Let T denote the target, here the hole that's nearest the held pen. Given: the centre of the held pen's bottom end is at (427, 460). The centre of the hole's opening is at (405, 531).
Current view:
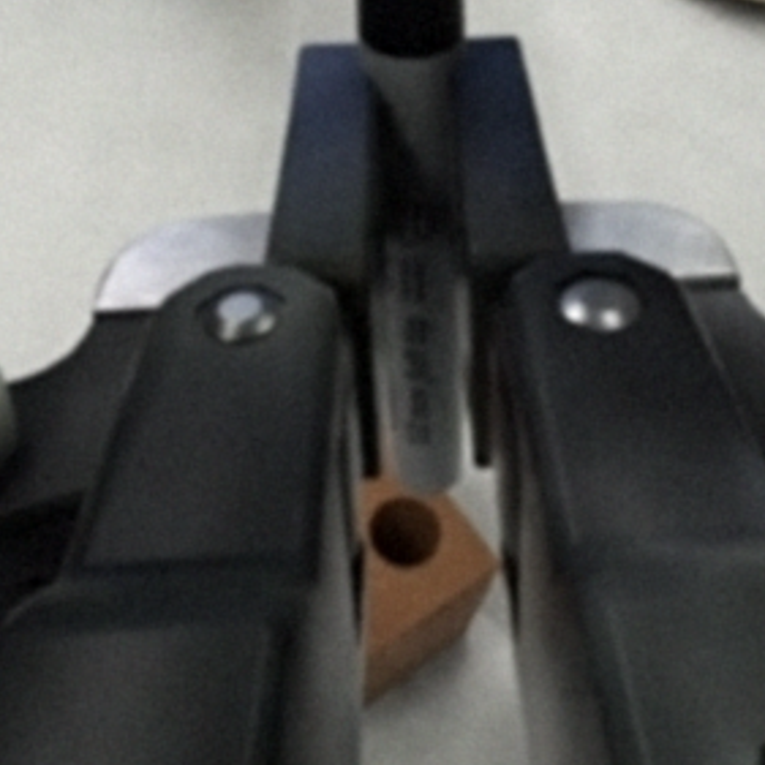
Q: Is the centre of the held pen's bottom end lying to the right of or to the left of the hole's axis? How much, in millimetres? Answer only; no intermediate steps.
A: 0 mm

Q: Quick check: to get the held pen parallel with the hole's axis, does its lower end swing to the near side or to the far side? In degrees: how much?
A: near side, 3.4°

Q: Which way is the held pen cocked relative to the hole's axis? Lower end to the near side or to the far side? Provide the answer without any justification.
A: far side

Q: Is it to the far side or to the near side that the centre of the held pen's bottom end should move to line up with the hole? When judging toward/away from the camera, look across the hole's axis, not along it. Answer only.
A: far side

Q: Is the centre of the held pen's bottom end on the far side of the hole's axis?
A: no

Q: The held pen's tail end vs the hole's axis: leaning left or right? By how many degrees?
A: left, 10.5°

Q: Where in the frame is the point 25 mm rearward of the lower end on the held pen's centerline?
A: (423, 362)

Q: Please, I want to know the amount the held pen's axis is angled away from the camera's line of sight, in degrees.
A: 28.6°

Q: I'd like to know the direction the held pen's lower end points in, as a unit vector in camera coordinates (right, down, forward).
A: [-0.01, 0.69, 0.72]

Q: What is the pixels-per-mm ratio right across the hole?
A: 6.0

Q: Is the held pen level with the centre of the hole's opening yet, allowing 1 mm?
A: no

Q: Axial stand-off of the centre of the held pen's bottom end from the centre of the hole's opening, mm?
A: 31 mm

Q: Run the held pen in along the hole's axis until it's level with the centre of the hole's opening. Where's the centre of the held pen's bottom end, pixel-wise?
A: (394, 553)
